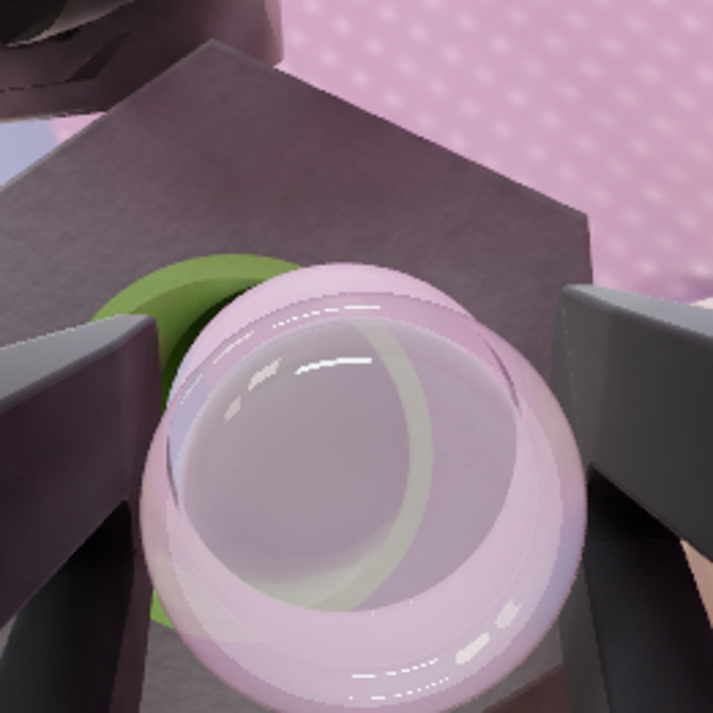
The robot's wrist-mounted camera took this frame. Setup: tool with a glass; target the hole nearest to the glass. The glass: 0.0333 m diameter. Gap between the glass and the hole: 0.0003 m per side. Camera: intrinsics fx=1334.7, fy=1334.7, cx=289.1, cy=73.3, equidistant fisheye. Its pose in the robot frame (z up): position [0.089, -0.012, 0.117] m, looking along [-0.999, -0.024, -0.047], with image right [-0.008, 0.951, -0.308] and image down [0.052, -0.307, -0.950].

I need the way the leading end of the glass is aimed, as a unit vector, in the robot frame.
[-0.97, -0.06, -0.24]

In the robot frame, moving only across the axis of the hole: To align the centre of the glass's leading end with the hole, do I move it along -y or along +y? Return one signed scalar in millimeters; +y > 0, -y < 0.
-11

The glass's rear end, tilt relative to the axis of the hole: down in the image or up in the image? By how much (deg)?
Up, 2 deg

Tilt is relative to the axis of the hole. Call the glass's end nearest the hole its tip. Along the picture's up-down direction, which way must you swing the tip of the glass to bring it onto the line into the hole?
Upward

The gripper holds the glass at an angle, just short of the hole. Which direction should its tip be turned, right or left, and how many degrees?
Right, 8 degrees

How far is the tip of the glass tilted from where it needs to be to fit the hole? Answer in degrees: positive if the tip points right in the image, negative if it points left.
-8°

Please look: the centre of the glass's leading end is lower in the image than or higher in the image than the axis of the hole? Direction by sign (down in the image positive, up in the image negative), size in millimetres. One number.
-2

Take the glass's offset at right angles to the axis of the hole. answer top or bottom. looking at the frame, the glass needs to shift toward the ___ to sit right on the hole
bottom
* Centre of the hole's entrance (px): (233, 451)
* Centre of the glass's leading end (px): (343, 442)
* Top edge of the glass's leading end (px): (343, 263)
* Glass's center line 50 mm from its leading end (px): (357, 509)
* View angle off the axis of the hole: 14 deg
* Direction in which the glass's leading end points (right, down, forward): [0.02, 0.20, 0.98]
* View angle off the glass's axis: 4 deg

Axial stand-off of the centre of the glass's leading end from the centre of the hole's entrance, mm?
Unclear when looking along the axis: roughly 0 to 10 mm. A look from the side would settle it.
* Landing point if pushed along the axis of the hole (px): (348, 438)
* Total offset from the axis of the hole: 11 mm
